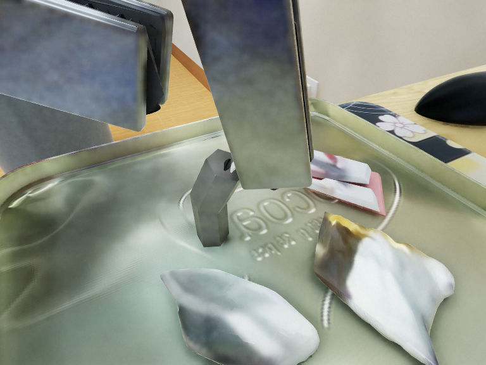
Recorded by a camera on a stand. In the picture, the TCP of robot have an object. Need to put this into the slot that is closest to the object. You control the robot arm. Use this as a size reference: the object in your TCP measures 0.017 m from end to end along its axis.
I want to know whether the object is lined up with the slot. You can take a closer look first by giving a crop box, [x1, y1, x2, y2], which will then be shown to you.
[200, 110, 300, 210]
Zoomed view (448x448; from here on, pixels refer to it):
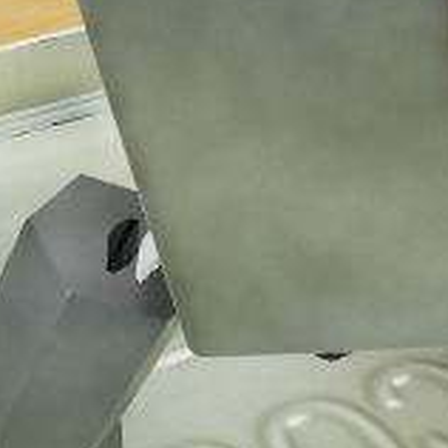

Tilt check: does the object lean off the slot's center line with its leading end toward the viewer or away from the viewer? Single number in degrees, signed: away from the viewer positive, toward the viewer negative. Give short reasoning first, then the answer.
Leading end at (143, 259)
10 mm back along its center line: (198, 199)
If it were straight, that would be at (186, 184)
The difference has a component of 5.7 px toward the viewer
At about 7.14 px/mm, that's 5.7 / 7.14 = 0.8 mm
Its rear end leans asin(0.8 / 10) = 5° that way, so its leading end points away from the viewer
=> 5

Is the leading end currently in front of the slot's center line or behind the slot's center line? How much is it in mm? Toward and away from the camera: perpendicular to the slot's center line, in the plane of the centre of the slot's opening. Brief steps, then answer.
Leading end at (143, 259), slot at (122, 244)
Gap along the axis ≈ 0.7 mm
Pushed straight in, it lands at (140, 263)
Its miss has a component of 7.6 px toward the viewer
Scale that way ≈ 7.18 px/mm
Offset = 7.6 / 7.18 = 1.1 mm
=> 1.1 mm in front

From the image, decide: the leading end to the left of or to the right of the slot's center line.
right
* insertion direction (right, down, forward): [-0.40, 0.61, 0.68]
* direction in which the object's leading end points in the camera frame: [-0.51, 0.47, 0.72]
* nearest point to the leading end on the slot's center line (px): (125, 239)
